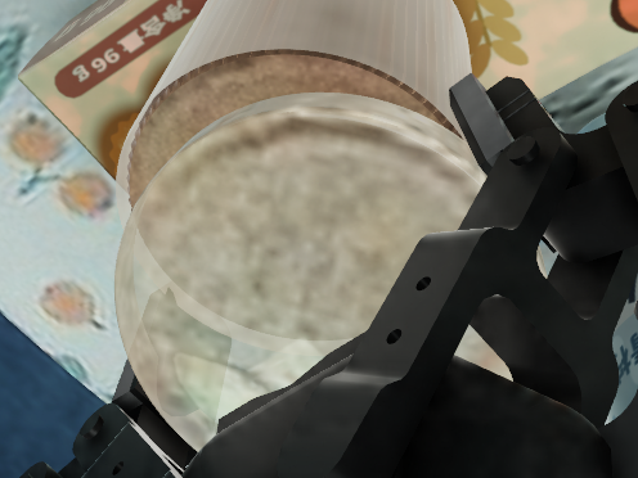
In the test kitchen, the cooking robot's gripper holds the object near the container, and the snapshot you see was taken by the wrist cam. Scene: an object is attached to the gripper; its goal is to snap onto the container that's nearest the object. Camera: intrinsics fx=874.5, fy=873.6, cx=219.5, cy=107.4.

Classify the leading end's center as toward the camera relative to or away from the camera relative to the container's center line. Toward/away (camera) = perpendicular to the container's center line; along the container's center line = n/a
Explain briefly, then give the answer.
Leading end at (328, 292), container at (295, 210)
Gap along the axis ≈ 16.6 mm
Pushed straight on, it lands at (336, 240)
Its miss has a component of 21.2 px away from the camera
Scale that way ≈ 3.78 px/mm
Offset = 21.2 / 3.78 = 5.6 mm
Answer: Away

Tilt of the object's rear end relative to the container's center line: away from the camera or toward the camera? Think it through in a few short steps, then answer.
If it were straight, the object would be seen about 41° from end-on
It's seen about 28° from end-on
Its rear end leans 41 - 28 = 13° toward the camera, so its leading end points away from the camera
Answer: Toward

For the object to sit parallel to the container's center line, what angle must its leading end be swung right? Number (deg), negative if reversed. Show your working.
Leading end at (328, 292)
10 mm back along its center line: (321, 316)
If it were straight, that would be at (323, 328)
The difference has a component of 4.0 px left
At about 5.44 px/mm, that's 4.0 / 5.44 = 0.7 mm
Its rear end leans asin(0.7 / 10) = 4° that way, so its leading end points right
Answer: -4
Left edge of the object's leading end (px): (134, 244)
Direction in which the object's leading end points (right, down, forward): [0.25, -0.26, 0.93]
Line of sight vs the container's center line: 37°
